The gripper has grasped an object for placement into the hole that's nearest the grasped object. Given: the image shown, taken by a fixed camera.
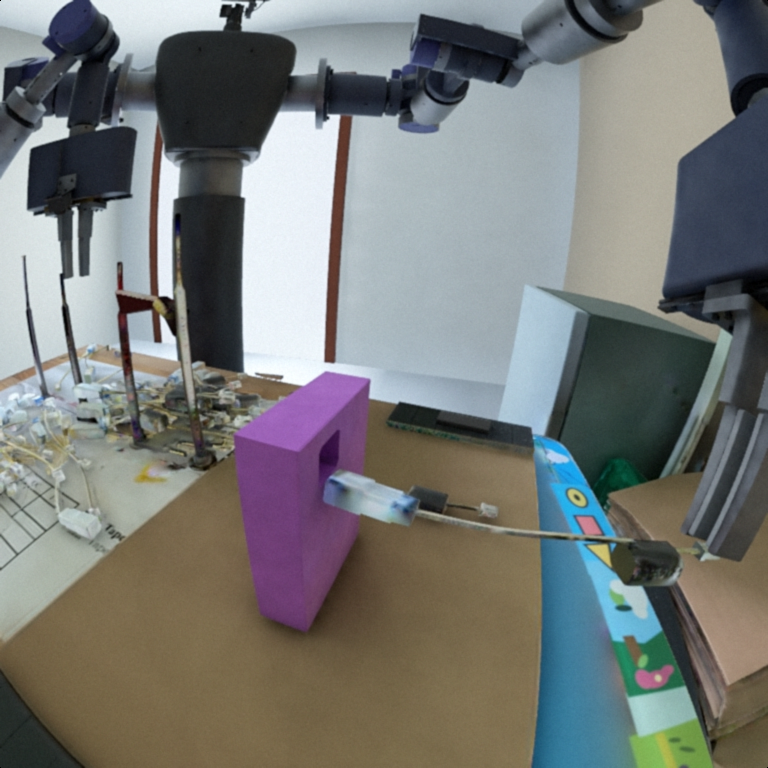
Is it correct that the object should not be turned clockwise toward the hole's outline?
Yes

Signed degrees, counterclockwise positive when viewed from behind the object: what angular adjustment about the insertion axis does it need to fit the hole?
+7

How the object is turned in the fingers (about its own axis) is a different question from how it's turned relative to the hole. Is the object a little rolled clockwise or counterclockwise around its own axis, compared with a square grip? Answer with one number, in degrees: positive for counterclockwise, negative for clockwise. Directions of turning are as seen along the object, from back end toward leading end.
7

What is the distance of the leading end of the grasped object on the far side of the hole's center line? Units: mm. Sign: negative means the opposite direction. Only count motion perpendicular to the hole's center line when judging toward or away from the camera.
4.3

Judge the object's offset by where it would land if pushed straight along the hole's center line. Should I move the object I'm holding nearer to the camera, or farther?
I should move it nearer.

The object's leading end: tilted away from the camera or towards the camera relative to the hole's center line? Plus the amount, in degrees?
away, 2°

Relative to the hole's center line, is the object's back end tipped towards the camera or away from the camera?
towards

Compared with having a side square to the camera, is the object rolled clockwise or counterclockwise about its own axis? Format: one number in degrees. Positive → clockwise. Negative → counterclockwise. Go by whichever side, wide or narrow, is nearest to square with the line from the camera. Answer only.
-31

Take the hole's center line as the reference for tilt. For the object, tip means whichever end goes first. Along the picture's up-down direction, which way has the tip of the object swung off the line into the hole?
Upward

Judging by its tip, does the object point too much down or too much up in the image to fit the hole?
up

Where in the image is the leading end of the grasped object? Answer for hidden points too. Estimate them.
x=331, y=484

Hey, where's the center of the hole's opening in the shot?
x=329, y=457

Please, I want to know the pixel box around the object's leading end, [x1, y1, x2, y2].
[322, 466, 339, 503]

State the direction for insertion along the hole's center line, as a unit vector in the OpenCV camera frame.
[-0.96, -0.17, 0.21]

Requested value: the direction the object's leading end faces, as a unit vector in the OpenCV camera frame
[-0.94, -0.22, 0.26]

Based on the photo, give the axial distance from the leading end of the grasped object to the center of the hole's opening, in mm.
1.3 mm

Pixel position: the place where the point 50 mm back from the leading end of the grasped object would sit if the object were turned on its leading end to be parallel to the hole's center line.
x=481, y=517
